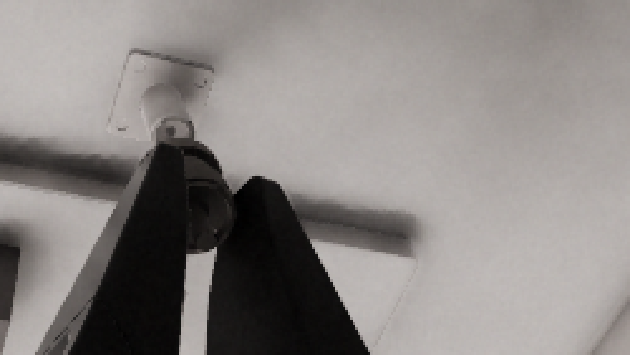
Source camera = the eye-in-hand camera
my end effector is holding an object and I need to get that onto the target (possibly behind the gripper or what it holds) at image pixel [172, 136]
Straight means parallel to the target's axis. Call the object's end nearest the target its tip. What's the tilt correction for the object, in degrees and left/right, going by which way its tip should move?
2.7° right

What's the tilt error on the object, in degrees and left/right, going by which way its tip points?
2.7° left

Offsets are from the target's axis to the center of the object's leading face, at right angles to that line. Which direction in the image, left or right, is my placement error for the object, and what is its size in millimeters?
Left, 1.4 mm

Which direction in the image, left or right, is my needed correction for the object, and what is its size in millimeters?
Right, 1.4 mm

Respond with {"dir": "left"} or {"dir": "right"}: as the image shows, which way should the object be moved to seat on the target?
{"dir": "right"}

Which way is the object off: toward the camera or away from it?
Away from the camera, 3.4 mm.
